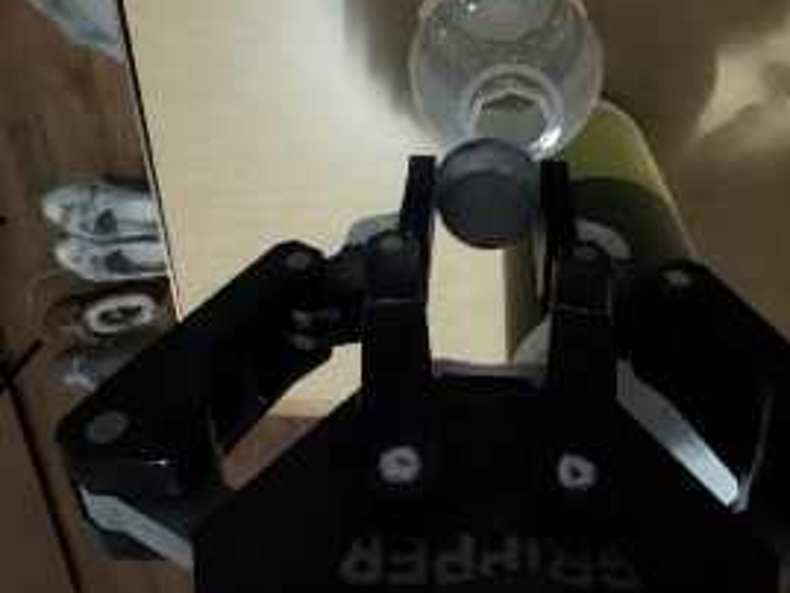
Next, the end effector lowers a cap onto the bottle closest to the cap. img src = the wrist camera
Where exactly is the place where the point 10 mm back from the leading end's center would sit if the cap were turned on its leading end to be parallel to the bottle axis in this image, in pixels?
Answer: (488, 205)

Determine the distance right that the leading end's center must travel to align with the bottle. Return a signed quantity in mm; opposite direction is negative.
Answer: 7

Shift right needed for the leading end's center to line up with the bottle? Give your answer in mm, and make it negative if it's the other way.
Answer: 7

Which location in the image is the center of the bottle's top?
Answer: (511, 128)

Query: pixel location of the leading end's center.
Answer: (488, 186)

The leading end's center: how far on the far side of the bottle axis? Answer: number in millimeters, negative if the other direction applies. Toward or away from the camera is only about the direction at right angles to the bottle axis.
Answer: 10

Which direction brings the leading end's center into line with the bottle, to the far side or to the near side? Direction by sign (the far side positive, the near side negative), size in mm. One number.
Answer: -10

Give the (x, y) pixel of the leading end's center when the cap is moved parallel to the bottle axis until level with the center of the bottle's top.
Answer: (488, 161)

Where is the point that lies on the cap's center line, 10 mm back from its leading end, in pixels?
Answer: (488, 207)

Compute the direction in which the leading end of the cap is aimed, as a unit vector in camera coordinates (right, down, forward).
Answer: [0.03, -0.51, 0.86]
